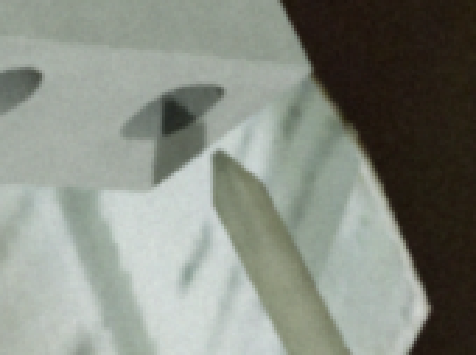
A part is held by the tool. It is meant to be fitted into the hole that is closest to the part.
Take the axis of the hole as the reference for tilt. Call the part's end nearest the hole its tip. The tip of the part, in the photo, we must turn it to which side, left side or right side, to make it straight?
right

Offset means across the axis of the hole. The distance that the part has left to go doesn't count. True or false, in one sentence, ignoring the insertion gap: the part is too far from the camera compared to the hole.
False, it is not too far from the camera.

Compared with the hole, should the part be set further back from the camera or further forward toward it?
Further back

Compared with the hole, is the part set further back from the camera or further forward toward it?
Further forward

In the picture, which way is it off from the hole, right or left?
right

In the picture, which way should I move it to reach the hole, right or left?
left

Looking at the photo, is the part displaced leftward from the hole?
No
